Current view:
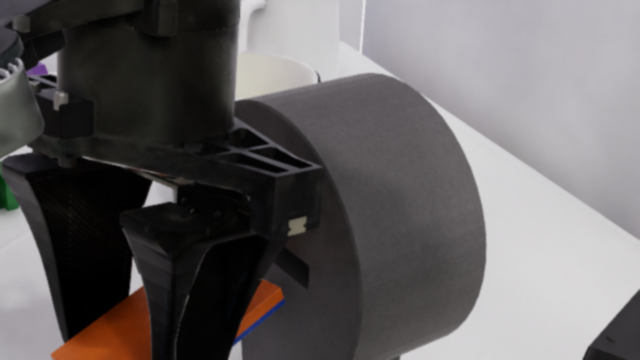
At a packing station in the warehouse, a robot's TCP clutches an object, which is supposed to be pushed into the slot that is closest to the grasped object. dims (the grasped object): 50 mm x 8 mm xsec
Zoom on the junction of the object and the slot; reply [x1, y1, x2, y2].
[70, 60, 370, 360]
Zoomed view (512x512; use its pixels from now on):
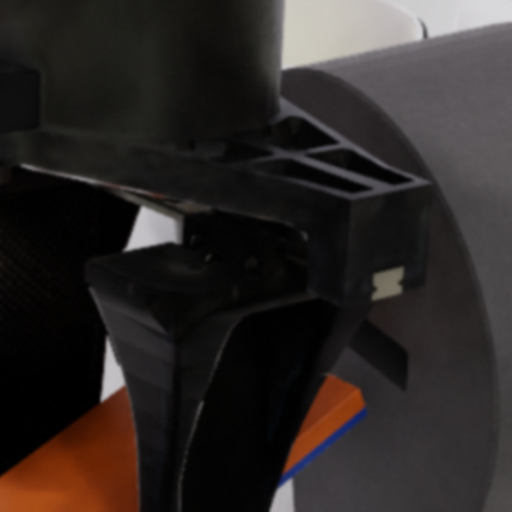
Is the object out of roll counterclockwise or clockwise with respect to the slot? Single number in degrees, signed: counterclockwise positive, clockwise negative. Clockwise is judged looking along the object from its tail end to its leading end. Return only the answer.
5
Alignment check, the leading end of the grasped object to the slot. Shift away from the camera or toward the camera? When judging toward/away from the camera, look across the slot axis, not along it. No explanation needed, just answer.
toward
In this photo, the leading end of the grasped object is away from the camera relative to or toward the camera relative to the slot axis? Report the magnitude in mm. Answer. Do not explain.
away, 3.1 mm
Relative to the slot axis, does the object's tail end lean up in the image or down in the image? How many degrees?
down, 18 degrees
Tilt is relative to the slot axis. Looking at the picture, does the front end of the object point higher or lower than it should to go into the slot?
higher
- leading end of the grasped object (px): (289, 363)
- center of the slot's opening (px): (339, 318)
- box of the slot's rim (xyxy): [276, 249, 408, 393]
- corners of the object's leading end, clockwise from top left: (213, 315), (361, 387), (370, 415), (223, 343)
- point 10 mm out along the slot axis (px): (301, 330)
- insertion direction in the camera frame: [0.81, -0.23, 0.55]
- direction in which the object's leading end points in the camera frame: [0.68, -0.52, 0.52]
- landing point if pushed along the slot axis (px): (341, 346)
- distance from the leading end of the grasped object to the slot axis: 6.9 mm
